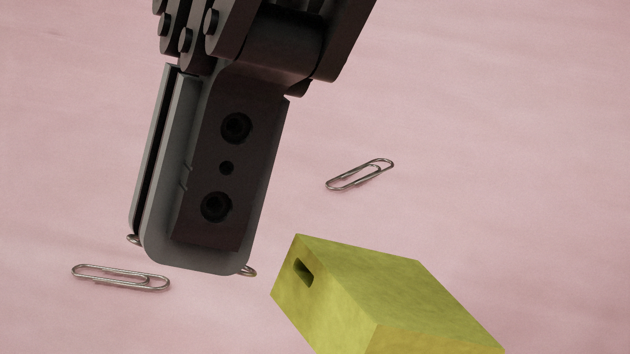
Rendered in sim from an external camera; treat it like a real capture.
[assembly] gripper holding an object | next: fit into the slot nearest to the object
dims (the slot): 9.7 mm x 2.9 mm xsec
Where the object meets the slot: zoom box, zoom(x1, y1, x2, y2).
zoom(220, 220, 340, 340)
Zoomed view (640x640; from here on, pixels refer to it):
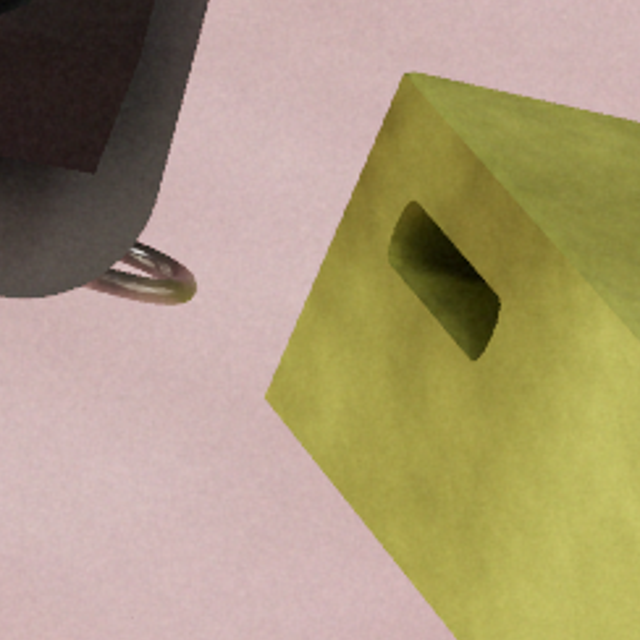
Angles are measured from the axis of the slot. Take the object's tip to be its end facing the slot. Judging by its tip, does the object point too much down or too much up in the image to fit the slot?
down
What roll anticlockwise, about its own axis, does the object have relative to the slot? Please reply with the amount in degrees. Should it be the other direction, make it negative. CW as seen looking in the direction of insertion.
9
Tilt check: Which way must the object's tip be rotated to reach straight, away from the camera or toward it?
The tip must be rotated 12° away from the camera.
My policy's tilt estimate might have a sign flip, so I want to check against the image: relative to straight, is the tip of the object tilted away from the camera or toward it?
The tip is tilted toward the camera.
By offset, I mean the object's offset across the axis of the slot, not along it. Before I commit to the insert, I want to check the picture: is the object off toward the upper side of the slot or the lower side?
It's off toward the lower side in the picture.
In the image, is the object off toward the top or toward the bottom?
Bottom
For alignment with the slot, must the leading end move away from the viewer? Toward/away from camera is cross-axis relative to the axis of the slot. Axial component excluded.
no
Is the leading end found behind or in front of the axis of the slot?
behind
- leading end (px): x=194, y=285
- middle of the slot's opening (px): x=443, y=279
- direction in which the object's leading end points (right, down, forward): [0.91, 0.27, 0.30]
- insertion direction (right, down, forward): [0.84, 0.21, 0.51]
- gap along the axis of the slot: 9.3 mm
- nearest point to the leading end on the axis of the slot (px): x=240, y=236
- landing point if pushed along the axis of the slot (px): x=396, y=327
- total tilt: 13°
